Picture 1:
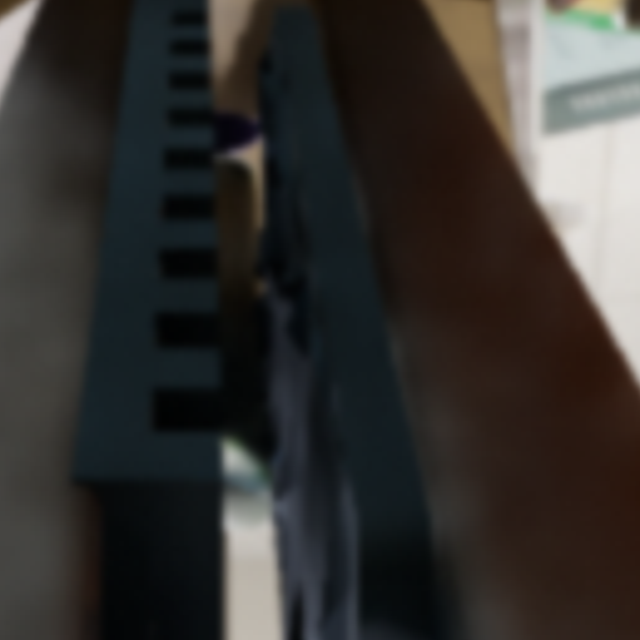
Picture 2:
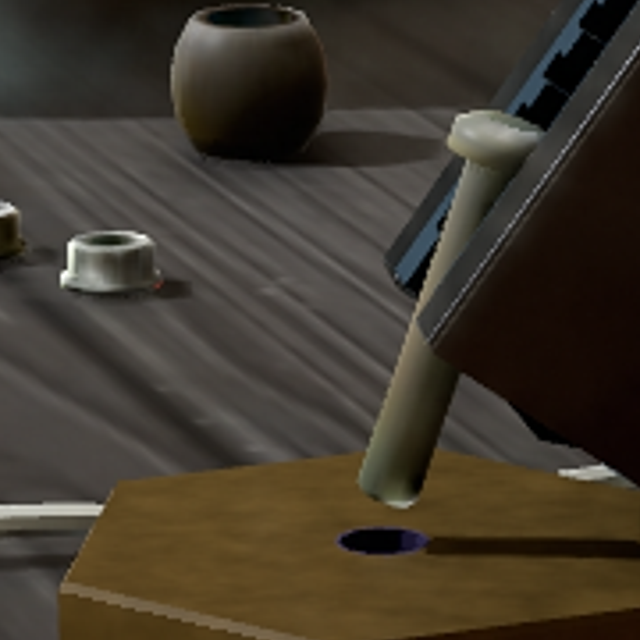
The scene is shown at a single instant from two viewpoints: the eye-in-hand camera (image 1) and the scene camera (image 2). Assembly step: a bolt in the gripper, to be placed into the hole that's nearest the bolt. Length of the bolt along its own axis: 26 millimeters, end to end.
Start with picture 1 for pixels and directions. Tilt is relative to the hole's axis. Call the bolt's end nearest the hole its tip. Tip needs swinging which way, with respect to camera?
Toward the camera.

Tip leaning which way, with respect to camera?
Away from the camera.

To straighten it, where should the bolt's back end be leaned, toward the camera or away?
It should be leaned away from the camera.
